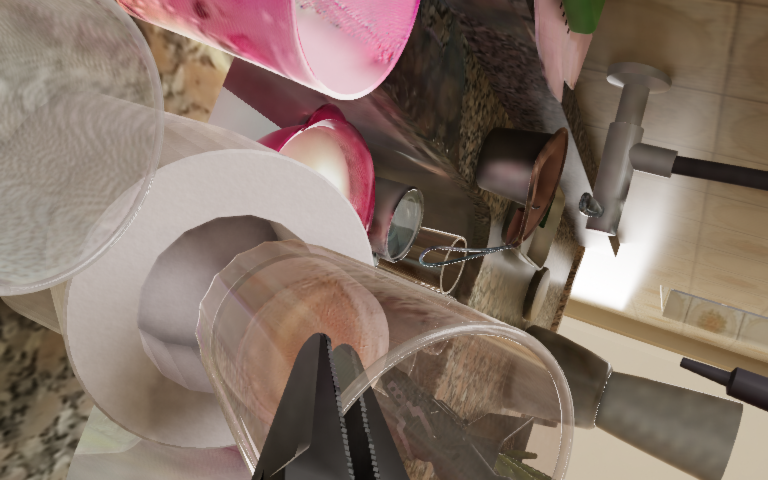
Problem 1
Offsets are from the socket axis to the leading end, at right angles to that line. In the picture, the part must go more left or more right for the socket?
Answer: More left
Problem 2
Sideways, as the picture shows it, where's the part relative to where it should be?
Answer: Too far right
